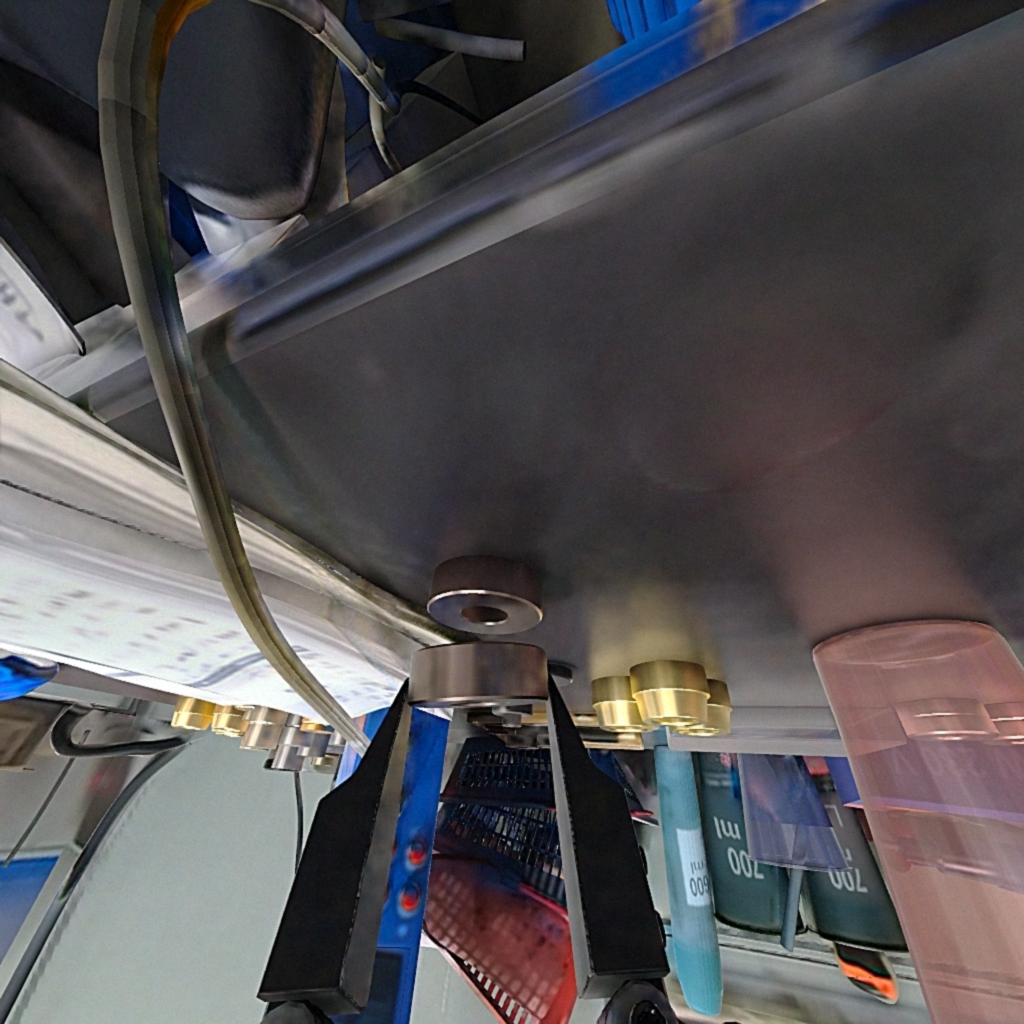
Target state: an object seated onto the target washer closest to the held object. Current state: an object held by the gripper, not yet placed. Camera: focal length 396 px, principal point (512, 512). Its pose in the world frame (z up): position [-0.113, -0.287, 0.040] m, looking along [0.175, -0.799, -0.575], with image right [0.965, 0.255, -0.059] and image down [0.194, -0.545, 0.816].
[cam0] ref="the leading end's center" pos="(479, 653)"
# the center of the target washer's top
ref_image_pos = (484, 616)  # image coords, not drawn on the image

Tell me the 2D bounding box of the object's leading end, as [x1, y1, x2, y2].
[411, 640, 545, 663]
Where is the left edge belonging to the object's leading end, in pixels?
(411, 655)
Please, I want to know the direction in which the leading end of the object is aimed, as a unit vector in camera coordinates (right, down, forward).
[-0.04, -0.88, 0.48]
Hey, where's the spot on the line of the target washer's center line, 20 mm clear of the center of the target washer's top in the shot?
(478, 677)
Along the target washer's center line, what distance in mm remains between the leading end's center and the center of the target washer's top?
15.8 mm
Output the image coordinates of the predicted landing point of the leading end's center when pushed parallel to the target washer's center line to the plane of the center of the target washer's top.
(484, 603)
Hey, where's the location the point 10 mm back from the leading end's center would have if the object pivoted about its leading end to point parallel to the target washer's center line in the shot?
(475, 689)
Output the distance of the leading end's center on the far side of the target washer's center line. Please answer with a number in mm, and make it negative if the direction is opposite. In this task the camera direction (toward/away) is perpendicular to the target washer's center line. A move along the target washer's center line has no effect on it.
-11.0
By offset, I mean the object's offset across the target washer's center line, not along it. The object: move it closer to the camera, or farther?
Farther
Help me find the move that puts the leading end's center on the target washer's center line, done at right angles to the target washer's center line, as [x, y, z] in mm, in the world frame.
[2.1, -10.8, 0.0]
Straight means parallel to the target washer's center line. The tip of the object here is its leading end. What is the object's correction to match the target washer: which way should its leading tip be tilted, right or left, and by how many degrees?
Right, 6 degrees
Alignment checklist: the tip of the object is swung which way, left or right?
left
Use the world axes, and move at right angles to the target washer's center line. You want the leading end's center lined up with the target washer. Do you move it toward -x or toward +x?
+x
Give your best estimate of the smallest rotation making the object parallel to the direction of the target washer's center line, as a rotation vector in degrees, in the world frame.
[-5, -7, 0]
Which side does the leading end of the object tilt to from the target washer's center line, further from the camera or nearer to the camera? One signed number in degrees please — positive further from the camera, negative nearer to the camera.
-6
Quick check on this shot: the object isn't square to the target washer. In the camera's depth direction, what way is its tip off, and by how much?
Toward the camera, 6°
